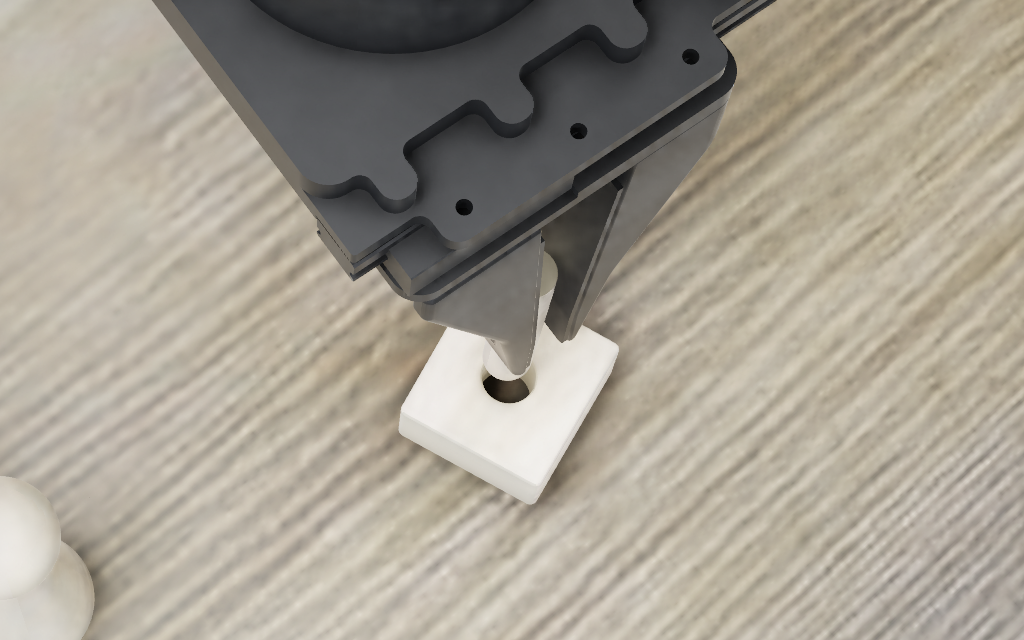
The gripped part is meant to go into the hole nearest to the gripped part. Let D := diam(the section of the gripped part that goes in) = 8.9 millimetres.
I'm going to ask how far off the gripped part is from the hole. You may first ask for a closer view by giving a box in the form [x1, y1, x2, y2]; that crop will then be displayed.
[440, 290, 570, 420]
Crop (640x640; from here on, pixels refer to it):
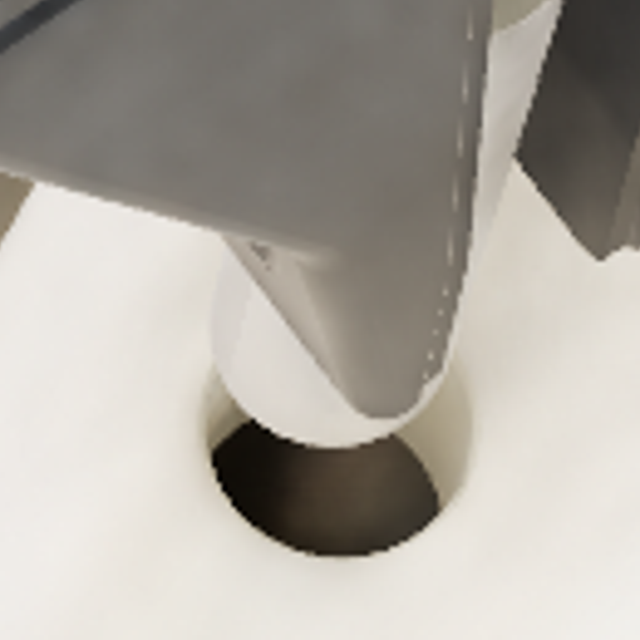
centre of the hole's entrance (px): [340, 423]
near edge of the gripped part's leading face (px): [303, 448]
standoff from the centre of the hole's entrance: 3 mm
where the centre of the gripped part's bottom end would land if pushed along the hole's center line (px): [325, 352]
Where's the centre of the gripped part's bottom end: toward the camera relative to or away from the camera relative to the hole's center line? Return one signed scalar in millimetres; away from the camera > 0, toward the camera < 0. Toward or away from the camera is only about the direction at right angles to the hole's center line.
2
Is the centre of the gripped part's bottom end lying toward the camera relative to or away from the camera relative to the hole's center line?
away
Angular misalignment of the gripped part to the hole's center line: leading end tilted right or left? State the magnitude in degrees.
0°
